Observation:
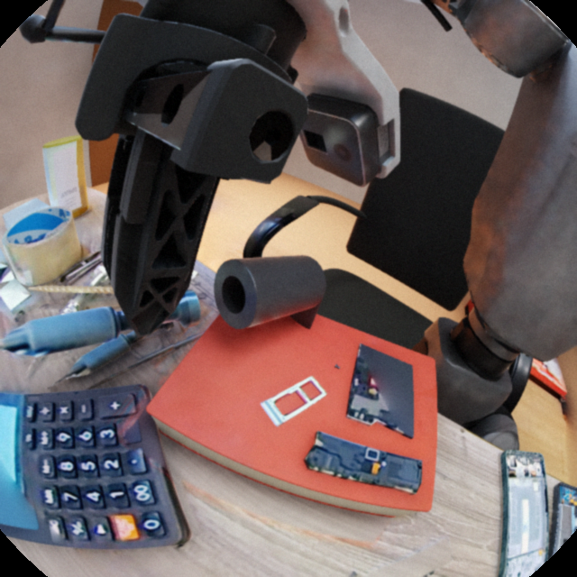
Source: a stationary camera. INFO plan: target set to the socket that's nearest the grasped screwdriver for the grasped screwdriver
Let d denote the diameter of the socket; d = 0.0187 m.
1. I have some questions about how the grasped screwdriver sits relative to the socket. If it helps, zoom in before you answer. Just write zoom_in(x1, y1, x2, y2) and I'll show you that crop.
zoom_in(40, 150, 310, 420)
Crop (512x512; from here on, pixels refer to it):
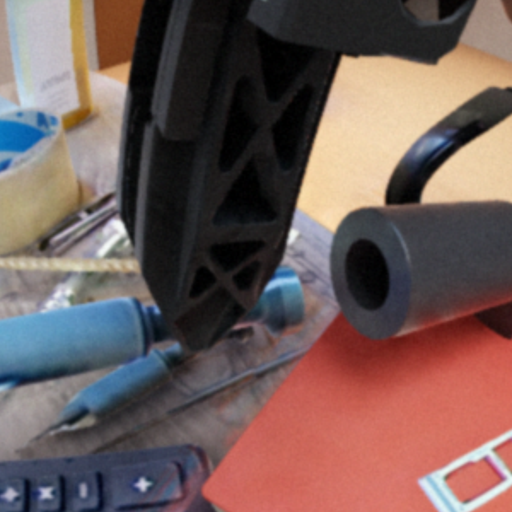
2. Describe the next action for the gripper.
Swing the grasped screwdriver's back end 3° to the near side, pivoting on its leading end. Shift the grasped screwdriver 2 mm toward the top of the picture and 10 mm to the near side. Then push it straight in.
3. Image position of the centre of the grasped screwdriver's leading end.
[289, 298]
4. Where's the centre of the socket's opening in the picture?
[365, 274]
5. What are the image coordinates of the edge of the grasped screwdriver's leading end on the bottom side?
[296, 332]
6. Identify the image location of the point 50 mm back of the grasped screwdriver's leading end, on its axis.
[91, 336]
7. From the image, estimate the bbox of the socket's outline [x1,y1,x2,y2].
[344, 238, 389, 310]
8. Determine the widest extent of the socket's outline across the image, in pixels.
73 px
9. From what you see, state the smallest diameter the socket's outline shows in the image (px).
43 px
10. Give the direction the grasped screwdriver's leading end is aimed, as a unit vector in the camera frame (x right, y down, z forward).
[0.69, -0.13, 0.71]
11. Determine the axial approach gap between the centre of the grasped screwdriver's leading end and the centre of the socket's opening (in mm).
18 mm
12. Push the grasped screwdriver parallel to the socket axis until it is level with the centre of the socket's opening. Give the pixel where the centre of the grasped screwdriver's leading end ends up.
[346, 287]
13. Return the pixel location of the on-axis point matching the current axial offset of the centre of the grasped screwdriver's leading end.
[306, 285]
